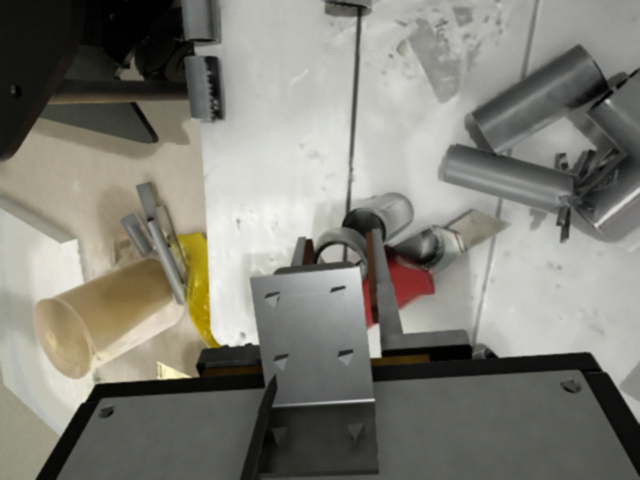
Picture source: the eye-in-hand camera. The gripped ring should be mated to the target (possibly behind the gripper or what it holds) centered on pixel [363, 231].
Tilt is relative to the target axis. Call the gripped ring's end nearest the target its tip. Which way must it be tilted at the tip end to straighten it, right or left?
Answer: right
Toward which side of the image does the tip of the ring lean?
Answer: Left
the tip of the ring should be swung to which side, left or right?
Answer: right
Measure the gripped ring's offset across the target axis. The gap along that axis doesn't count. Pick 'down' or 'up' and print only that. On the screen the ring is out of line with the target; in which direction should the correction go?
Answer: up
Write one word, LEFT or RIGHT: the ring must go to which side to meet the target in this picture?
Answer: RIGHT
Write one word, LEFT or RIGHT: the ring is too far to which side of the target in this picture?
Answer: LEFT
